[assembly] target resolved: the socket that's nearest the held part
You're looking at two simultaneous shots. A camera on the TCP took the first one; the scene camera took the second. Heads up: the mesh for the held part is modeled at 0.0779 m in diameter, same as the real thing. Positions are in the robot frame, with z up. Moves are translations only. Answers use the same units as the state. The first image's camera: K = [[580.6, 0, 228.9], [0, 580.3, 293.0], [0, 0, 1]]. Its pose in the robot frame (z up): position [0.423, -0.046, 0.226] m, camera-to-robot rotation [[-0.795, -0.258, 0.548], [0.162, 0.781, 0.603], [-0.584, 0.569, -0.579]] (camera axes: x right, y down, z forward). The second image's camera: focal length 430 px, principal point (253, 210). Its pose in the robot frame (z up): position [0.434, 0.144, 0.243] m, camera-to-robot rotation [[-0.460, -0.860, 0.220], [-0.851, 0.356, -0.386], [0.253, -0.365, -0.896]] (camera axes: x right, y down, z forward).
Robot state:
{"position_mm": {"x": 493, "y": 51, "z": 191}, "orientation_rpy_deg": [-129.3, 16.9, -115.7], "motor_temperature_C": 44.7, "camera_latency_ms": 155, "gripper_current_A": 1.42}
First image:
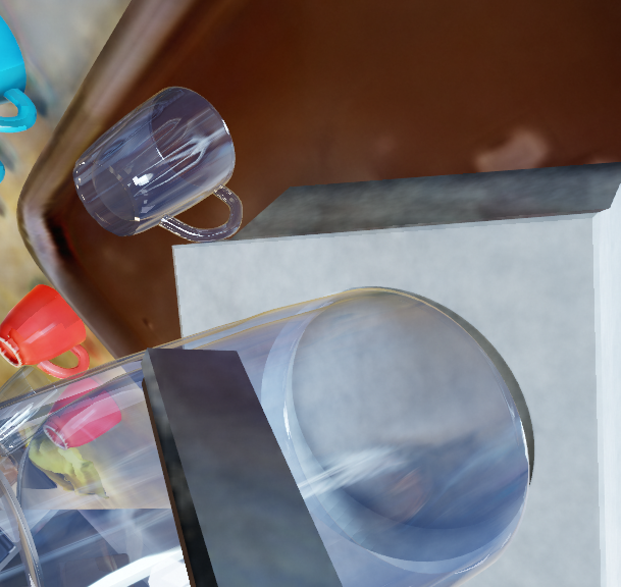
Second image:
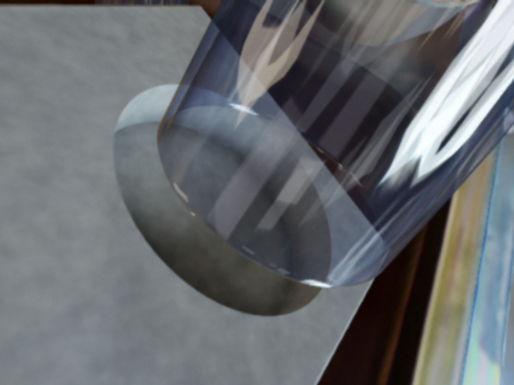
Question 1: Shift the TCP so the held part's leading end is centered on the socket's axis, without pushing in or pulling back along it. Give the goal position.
{"x": 498, "y": 55, "z": 193}
